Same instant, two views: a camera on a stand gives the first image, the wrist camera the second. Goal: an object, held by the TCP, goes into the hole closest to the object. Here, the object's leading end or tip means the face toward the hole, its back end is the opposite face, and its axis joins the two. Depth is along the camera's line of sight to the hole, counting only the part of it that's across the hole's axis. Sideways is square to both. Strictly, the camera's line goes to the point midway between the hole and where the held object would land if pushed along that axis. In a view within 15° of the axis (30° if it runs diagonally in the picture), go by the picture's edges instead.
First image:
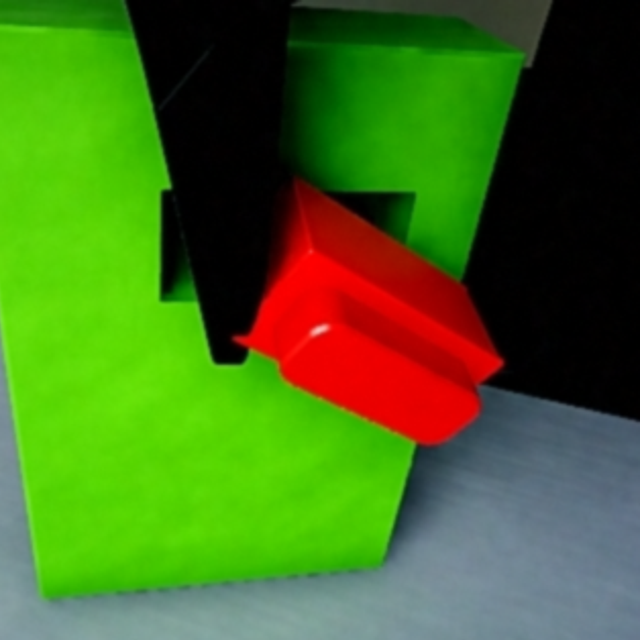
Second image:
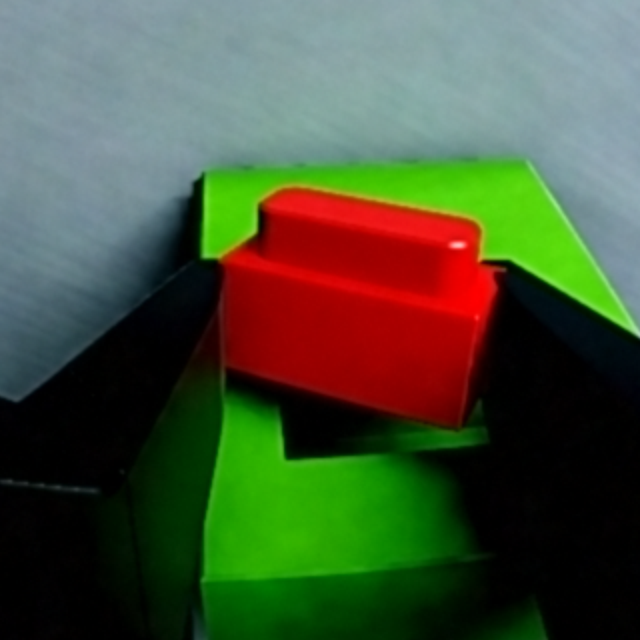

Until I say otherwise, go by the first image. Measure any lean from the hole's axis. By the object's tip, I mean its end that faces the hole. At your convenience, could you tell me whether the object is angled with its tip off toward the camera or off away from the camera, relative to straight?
Toward
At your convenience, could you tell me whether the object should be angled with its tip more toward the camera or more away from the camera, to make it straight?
Away
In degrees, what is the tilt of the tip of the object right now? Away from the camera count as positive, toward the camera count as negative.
-7°
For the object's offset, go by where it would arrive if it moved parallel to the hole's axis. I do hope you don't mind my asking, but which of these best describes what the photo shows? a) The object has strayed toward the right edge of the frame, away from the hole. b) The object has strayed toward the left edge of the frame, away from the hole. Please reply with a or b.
a
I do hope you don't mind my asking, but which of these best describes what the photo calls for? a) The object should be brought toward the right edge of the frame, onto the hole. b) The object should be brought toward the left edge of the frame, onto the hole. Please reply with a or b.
b
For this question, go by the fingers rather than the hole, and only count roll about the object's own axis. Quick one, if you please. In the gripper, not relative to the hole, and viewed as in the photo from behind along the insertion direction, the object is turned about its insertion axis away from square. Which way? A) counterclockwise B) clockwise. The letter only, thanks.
B
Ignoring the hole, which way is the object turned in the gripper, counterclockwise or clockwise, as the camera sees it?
It's turned clockwise in the gripper.
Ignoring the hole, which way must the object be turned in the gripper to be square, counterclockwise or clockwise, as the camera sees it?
It must be turned counterclockwise in the gripper.
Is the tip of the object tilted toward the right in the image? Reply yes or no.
yes
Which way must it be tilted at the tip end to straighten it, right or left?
left
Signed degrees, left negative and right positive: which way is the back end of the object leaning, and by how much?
-7°
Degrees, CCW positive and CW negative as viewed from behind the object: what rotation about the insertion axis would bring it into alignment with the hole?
31°
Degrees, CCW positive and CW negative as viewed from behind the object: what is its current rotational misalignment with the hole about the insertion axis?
-31°
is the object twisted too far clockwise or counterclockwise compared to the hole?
clockwise
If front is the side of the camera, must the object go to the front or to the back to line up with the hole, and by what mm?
To the front, 4.8 mm.
